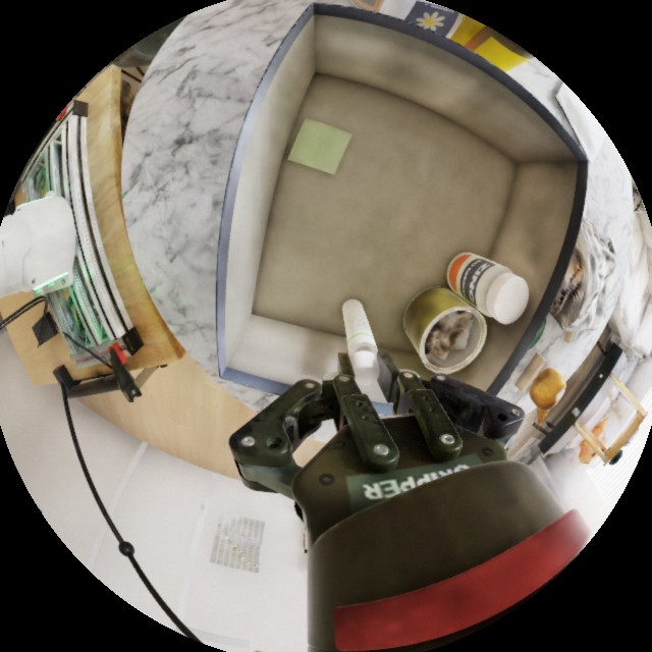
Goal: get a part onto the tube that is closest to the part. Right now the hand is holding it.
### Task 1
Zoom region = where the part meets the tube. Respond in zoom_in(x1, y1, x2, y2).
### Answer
zoom_in(300, 290, 410, 400)
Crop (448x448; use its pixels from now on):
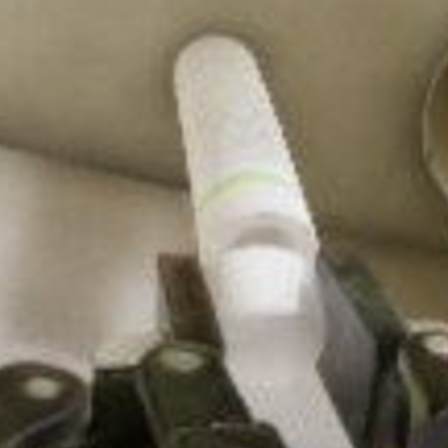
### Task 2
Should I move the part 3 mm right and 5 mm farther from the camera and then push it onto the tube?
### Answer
Not yet. Tilt the part's back end 3 degrees right and 13 degrees closer to the camera, pivoting on its leading end. Then make that move, and slide it straight on.
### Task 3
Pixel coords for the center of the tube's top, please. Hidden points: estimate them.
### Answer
[261, 260]
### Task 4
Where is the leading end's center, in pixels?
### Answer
[251, 290]
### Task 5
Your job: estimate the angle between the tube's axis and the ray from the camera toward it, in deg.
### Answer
35
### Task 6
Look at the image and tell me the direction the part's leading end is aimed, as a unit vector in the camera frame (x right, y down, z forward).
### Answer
[-0.01, -0.65, 0.76]
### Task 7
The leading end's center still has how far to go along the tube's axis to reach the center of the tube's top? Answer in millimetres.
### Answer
15 mm
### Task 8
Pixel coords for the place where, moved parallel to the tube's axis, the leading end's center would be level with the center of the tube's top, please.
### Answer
[241, 245]
